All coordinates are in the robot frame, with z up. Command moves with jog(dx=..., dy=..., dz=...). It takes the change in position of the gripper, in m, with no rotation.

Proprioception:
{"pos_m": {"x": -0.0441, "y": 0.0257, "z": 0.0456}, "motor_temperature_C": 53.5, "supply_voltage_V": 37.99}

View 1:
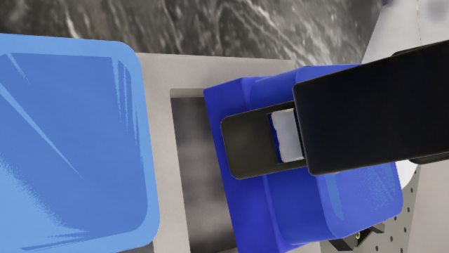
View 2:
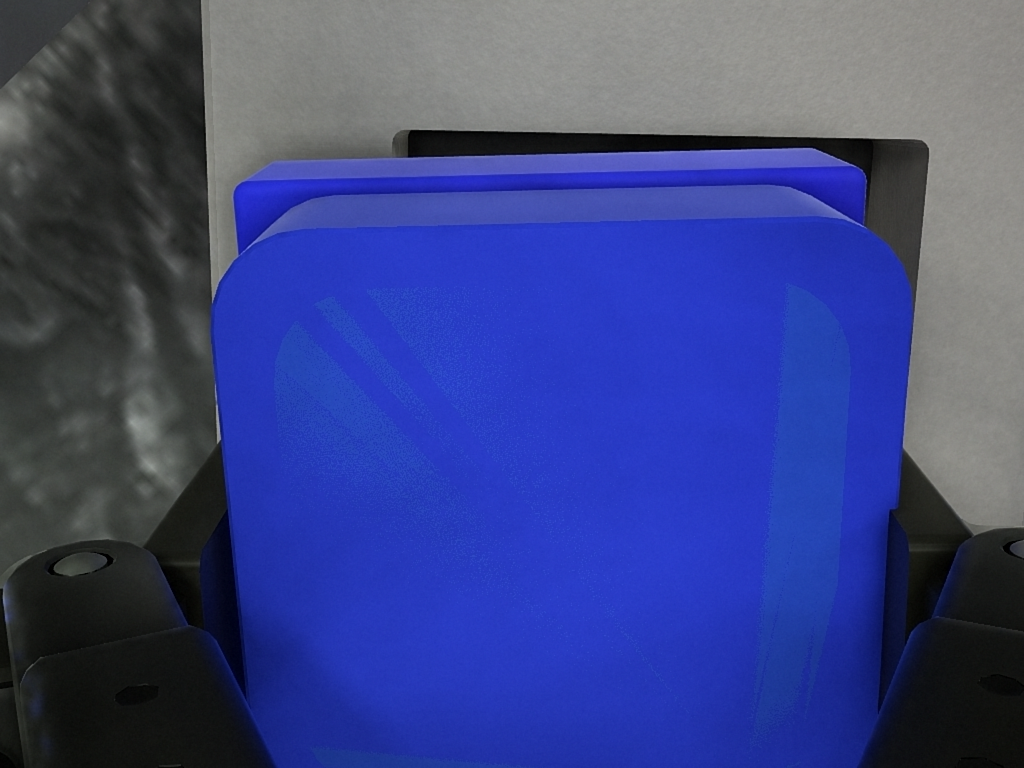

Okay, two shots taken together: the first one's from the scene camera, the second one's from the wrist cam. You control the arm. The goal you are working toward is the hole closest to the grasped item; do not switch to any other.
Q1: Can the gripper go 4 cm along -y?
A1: jog(dx=0.0000, dy=-0.0400, dz=0.0000)
